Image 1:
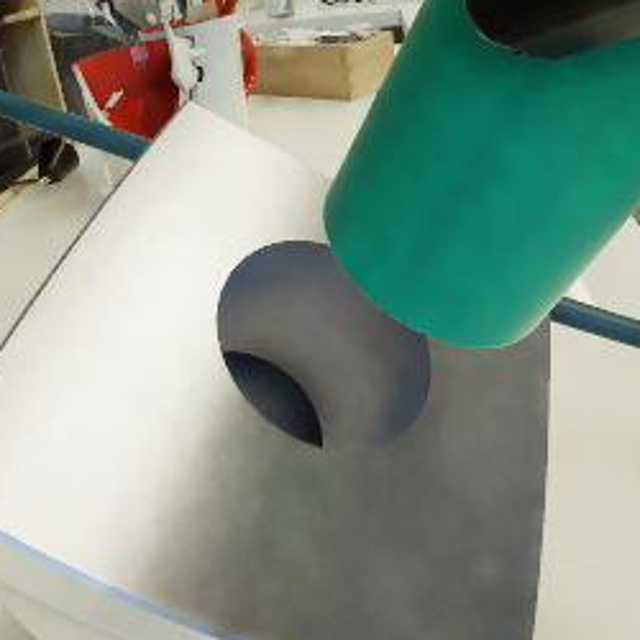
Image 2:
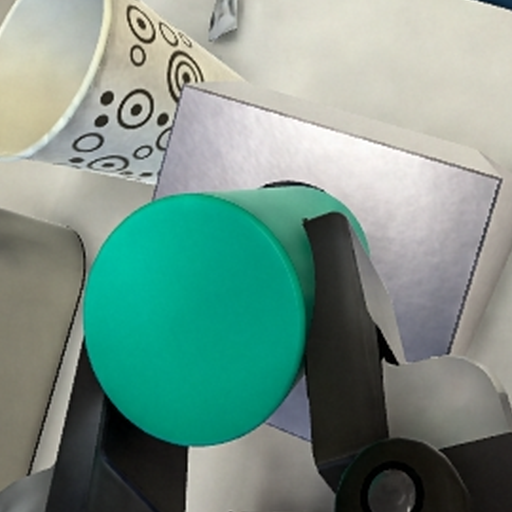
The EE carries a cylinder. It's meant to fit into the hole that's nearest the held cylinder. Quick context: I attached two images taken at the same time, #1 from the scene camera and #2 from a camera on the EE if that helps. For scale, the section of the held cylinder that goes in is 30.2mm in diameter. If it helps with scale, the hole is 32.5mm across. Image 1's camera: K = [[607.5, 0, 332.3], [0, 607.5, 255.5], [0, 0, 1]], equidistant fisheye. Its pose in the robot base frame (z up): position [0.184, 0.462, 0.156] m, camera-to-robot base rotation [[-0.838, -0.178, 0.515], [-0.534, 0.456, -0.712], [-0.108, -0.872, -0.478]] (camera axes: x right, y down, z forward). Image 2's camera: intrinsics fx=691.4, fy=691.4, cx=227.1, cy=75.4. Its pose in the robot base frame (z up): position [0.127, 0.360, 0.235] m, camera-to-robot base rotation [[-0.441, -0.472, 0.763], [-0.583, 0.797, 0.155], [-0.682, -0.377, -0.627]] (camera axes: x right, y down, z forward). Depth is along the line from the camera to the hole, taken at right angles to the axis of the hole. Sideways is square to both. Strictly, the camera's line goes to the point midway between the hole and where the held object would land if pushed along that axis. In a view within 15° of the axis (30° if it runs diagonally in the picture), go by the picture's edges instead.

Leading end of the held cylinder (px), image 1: (436, 251)
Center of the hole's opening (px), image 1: (331, 337)
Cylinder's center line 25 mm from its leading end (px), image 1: (546, 77)
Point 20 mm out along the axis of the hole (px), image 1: (410, 254)
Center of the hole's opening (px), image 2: (290, 250)
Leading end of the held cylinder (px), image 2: (298, 260)
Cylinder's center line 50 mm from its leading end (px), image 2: (212, 299)
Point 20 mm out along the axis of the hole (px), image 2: (274, 274)
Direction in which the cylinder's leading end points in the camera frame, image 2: [0.33, 0.14, 0.93]
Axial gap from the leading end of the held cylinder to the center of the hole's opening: 18.9 mm
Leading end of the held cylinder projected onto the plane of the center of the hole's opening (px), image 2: (310, 238)
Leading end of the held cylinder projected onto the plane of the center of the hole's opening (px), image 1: (361, 327)
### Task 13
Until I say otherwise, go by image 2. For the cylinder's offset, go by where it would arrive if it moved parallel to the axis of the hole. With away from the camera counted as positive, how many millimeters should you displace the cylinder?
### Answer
5.0 mm
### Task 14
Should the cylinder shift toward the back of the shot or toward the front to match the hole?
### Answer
Toward the back
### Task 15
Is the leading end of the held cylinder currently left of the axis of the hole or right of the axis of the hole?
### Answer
Right
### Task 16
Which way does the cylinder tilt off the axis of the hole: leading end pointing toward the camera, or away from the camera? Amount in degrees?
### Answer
Away, 4°
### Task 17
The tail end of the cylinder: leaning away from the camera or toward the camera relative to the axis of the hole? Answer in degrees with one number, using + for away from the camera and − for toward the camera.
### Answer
-4
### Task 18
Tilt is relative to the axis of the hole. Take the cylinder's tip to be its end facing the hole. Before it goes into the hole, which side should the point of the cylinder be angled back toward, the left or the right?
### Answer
It should be angled back toward the left.
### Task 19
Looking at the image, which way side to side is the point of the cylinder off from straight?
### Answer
Right
